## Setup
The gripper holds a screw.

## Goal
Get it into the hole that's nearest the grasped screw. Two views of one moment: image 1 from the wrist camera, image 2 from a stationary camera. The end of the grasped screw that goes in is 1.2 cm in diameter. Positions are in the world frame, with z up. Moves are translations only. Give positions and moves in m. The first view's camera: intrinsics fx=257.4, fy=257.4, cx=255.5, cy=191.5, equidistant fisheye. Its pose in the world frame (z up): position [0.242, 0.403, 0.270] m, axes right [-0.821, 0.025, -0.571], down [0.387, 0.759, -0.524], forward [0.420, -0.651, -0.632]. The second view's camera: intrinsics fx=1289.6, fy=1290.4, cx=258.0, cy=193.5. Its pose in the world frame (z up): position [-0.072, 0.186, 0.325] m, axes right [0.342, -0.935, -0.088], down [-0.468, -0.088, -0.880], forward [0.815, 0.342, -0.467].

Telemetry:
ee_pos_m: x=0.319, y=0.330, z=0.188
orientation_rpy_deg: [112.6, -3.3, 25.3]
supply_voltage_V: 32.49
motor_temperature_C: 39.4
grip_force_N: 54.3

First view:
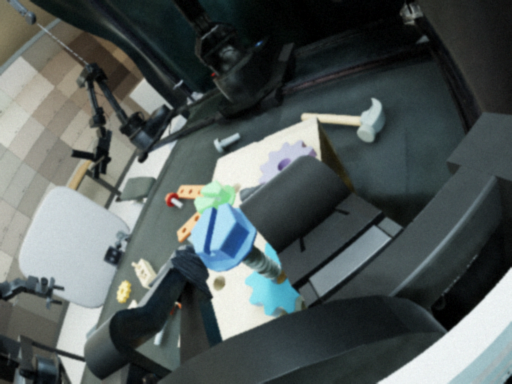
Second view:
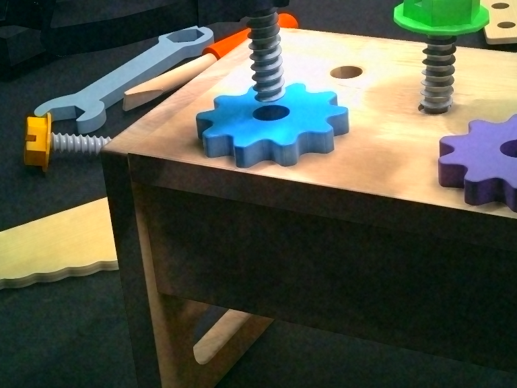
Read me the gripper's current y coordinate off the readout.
0.330 m
